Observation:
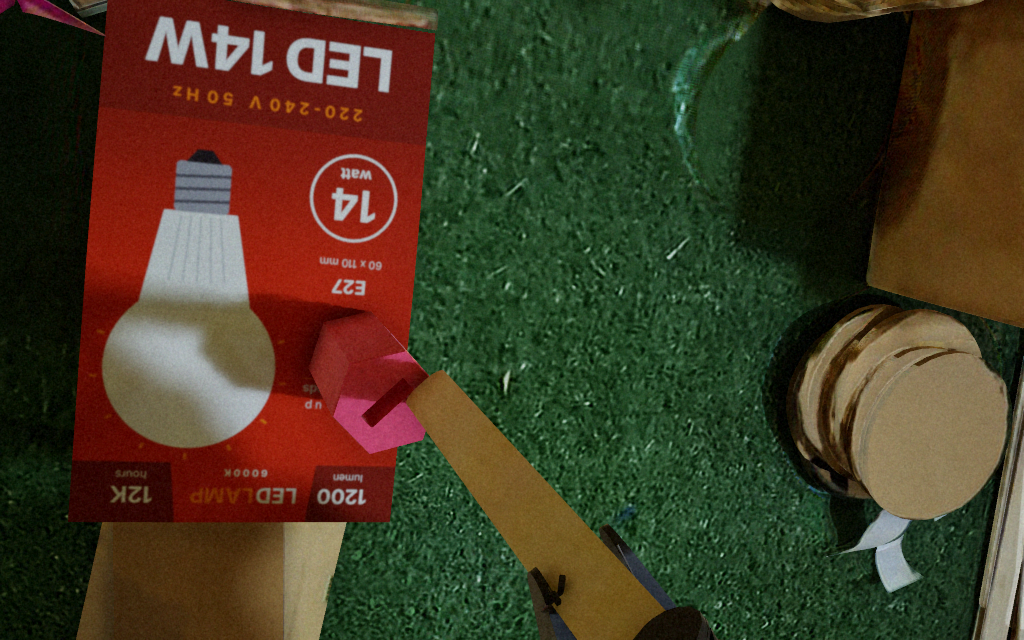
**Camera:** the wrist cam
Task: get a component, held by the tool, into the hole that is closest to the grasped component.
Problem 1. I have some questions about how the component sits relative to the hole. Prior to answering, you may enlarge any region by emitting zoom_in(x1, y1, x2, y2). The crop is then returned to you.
zoom_in(320, 290, 510, 480)
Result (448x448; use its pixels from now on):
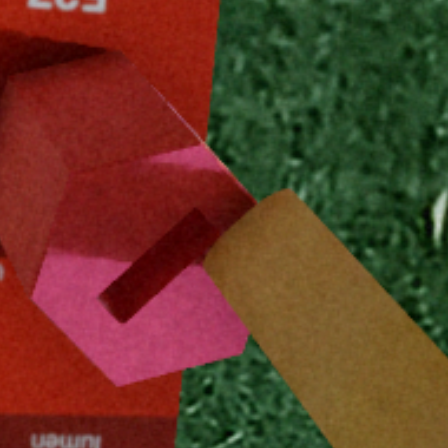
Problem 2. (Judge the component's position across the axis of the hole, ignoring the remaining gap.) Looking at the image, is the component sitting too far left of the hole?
No
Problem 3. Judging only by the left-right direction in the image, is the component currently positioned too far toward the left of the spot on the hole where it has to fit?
No
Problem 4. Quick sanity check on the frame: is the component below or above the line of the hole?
Above
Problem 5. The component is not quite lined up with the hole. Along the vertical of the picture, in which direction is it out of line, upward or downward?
Upward
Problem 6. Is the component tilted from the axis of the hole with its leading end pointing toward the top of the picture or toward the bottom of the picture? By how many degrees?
1.2° up
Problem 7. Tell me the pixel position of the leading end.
(246, 227)
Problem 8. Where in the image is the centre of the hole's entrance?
(158, 266)
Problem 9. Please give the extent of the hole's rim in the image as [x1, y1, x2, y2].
[95, 206, 222, 326]
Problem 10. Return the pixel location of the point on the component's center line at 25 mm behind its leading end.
(321, 318)
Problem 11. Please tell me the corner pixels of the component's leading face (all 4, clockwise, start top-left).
(201, 252), (277, 185), (292, 201), (216, 268)
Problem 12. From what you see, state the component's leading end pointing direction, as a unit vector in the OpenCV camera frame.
[-0.30, -0.22, 0.93]
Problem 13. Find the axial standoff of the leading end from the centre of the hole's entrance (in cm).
0.1
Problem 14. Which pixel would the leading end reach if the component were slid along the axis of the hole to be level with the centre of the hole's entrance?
(245, 224)
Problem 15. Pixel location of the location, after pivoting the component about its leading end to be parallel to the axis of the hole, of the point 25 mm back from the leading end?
(318, 311)
